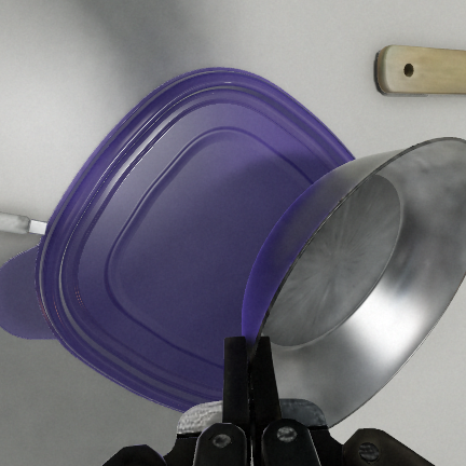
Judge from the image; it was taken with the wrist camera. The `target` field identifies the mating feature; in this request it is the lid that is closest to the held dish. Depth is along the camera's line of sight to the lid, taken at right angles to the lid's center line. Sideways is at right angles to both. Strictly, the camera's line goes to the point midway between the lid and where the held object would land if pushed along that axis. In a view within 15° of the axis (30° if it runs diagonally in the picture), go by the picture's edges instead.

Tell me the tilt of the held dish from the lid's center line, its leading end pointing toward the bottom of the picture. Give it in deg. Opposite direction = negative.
-8.7
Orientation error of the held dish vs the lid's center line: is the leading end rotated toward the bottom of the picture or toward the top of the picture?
up
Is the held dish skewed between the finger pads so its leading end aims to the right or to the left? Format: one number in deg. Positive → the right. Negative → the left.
-33.1
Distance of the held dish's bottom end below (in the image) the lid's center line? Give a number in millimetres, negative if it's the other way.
-17.6
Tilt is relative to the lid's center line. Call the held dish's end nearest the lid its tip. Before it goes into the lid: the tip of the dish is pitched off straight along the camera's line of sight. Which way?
Toward the lens
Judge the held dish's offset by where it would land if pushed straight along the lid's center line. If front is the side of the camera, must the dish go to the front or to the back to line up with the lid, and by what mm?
To the front, 12.6 mm.
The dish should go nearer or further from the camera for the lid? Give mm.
Nearer, 12.6 mm.
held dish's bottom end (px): (332, 262)
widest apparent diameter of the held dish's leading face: 230 px
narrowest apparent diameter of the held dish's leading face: 120 px
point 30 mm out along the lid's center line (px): (266, 272)
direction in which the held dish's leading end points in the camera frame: [-0.63, -0.45, 0.63]
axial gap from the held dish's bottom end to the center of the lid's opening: 54.5 mm
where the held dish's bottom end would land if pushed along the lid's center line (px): (278, 238)
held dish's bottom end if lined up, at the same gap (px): (290, 288)
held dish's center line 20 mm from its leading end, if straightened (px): (360, 274)
